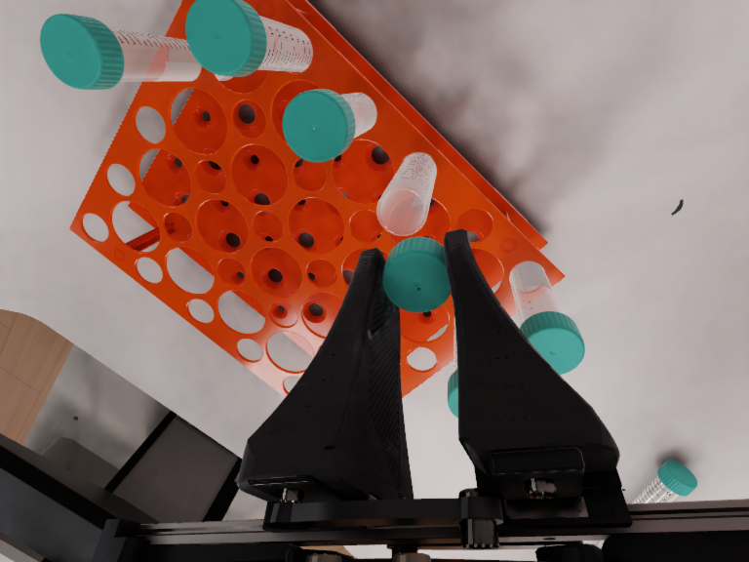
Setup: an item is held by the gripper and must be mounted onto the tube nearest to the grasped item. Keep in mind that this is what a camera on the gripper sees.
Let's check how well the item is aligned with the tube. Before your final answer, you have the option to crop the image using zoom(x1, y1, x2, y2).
zoom(310, 170, 500, 360)
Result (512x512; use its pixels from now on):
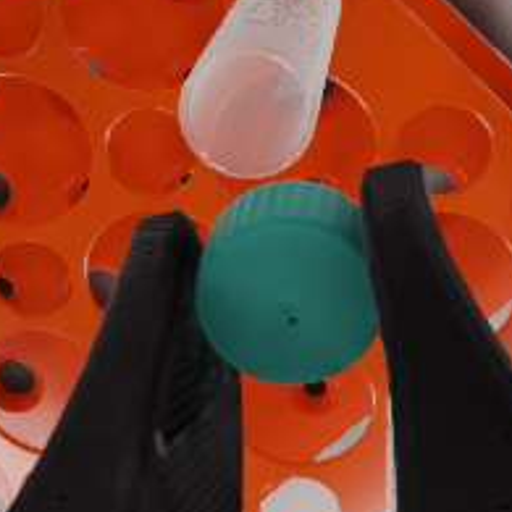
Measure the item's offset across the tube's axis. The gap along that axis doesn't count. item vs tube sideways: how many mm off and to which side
10.4 mm, right
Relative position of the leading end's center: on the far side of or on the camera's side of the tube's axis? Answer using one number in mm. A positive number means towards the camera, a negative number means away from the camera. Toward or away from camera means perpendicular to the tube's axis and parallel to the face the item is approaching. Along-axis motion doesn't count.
-13.3
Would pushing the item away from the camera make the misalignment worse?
Yes
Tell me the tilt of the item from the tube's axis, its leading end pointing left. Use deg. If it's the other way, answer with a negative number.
1
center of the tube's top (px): x=247, y=113
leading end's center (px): x=294, y=265
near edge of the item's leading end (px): x=320, y=182
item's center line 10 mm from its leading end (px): x=288, y=302
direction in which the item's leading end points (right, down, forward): [0.16, -0.44, 0.88]
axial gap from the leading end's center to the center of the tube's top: 9.4 mm
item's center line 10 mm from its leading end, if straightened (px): x=286, y=301
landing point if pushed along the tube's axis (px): x=300, y=235
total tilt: 1°
